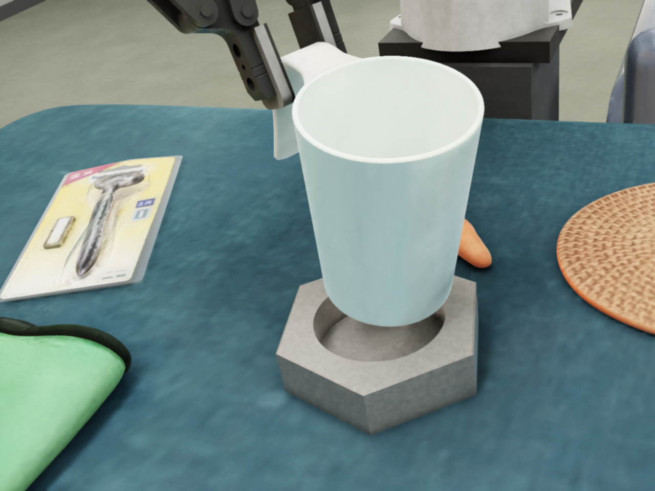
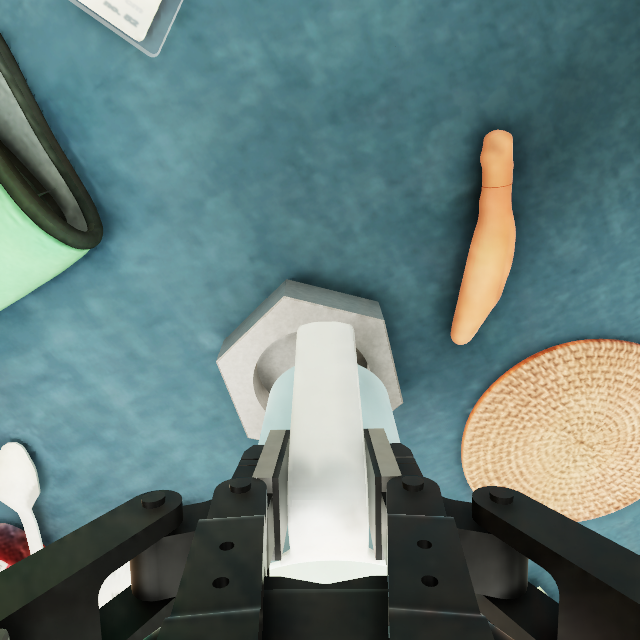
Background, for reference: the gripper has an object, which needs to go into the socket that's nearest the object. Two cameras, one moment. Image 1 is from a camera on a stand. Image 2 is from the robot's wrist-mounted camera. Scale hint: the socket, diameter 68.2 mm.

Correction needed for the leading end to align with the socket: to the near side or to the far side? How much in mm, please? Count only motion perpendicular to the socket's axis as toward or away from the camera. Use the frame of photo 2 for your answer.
0 mm

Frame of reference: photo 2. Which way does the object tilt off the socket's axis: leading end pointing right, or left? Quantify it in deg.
Right, 1 deg

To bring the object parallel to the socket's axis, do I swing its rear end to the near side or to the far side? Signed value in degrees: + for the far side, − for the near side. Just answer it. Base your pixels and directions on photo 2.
-12

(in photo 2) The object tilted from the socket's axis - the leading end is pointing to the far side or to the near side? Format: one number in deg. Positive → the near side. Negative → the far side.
12
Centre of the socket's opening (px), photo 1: [378, 316]
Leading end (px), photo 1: [387, 280]
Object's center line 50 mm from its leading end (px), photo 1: [387, 204]
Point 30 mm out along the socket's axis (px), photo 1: [371, 268]
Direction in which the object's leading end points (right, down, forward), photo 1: [0.06, 0.72, 0.69]
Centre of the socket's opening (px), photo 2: [311, 383]
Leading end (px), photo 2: [328, 400]
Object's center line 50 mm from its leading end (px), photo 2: [329, 481]
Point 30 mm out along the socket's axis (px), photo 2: [311, 414]
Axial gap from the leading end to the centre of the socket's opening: 18 mm
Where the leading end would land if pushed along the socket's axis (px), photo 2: [327, 382]
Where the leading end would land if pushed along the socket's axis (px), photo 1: [391, 308]
